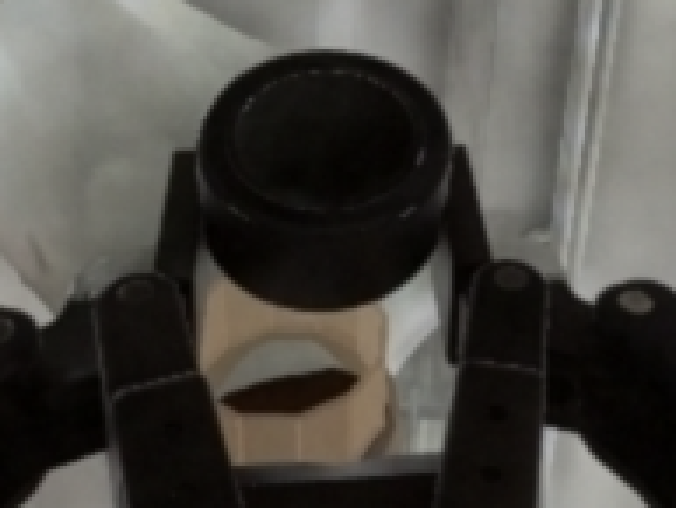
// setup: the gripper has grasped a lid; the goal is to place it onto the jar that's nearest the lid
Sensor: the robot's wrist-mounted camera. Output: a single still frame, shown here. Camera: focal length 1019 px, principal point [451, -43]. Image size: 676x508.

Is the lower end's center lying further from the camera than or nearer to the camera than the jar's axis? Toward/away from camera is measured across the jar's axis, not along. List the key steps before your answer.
Lower end at [324, 208], jar at [283, 334]
Gap along the axis ≈ 15.8 mm
Pushed straight on, it lands at [323, 276]
Its miss has a component of 56.1 px further from the camera
Scale that way ≈ 3.93 px/mm
Offset = 56.1 / 3.93 = 14.3 mm
Final answer: Further
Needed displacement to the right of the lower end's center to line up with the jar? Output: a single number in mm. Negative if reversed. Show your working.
Lower end at [324, 208], jar at [283, 334]
Gap along the axis ≈ 15.8 mm
Pushed straight on, it lands at [323, 276]
Its miss has a component of 40.4 px to the right
Scale that way ≈ 5.52 px/mm
Offset = 40.4 / 5.52 = 7.3 mm
Final answer: -7.3
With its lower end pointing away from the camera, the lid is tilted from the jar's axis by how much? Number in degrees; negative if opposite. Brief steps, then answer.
If it were straight, the lid would be seen about 52° from end-on
It's seen about 40° from end-on
Its upper end leans 52 - 40 = 12° nearer to the camera, so its lower end points further from the camera
Final answer: 12
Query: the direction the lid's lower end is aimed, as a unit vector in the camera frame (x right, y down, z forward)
[-0.09, 0.80, 0.59]
